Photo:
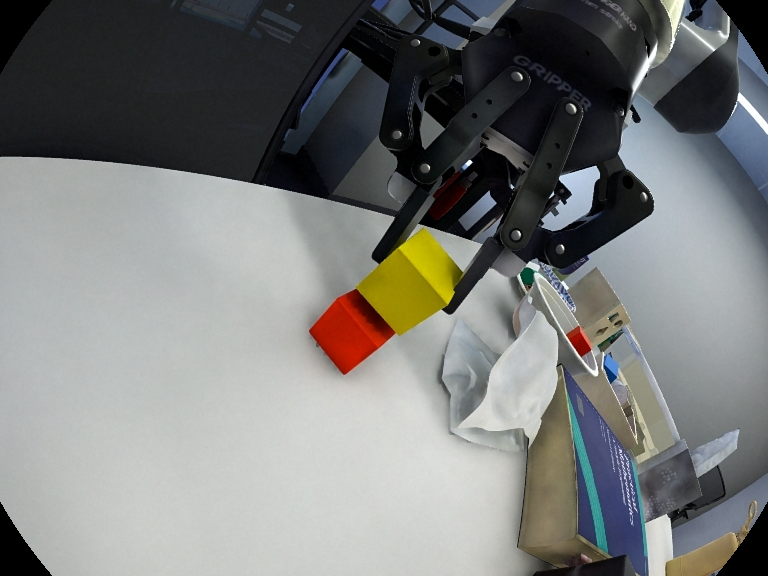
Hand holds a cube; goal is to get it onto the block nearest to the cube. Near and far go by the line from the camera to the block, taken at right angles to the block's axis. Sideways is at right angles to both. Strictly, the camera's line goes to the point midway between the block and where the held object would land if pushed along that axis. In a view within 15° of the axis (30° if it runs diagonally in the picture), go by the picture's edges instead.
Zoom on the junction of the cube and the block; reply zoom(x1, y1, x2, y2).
zoom(300, 210, 480, 390)
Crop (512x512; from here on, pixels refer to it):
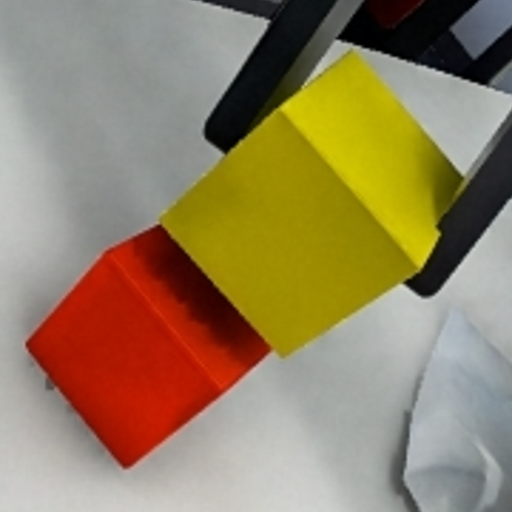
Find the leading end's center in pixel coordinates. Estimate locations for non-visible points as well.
(259, 247)
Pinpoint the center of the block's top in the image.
(211, 289)
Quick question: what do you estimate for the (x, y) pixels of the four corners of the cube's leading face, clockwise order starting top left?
(155, 220), (241, 149), (347, 269), (281, 361)
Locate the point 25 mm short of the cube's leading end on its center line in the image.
(363, 165)
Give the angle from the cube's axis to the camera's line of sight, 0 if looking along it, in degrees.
52 degrees
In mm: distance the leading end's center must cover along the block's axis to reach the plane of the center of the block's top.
10.6 mm
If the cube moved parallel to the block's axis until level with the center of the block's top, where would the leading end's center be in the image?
(221, 282)
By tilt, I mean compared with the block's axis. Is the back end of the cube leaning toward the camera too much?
Yes
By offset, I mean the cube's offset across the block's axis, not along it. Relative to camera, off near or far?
Far
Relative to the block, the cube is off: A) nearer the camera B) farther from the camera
B
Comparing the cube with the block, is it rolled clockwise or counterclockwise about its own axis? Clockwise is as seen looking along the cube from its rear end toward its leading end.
Counterclockwise
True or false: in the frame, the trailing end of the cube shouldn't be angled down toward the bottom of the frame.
True
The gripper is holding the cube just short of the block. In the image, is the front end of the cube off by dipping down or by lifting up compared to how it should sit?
up
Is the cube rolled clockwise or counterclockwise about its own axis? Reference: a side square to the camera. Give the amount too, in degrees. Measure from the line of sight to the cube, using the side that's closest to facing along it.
Counterclockwise, 6 degrees
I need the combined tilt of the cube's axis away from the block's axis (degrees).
6 degrees
